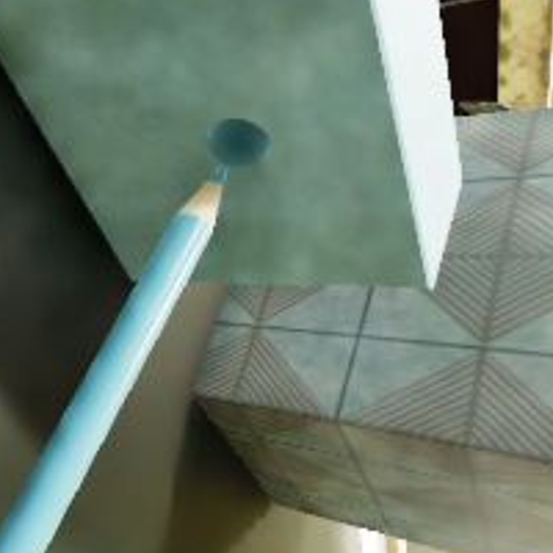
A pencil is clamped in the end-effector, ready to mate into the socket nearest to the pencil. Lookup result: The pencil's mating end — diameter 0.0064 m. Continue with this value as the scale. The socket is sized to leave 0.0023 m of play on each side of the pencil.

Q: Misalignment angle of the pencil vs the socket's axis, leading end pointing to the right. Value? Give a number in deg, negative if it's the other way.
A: 2
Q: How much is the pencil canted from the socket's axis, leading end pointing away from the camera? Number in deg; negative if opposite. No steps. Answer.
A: -5
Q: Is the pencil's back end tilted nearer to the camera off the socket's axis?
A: No
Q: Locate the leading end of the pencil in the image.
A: (224, 166)
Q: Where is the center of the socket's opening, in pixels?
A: (237, 143)
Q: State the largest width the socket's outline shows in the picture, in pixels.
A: 63 px
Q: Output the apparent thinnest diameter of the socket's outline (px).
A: 47 px
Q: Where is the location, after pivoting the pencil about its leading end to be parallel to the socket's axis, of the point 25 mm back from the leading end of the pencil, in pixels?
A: (173, 270)
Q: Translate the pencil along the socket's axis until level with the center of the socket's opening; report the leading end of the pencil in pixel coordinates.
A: (235, 143)
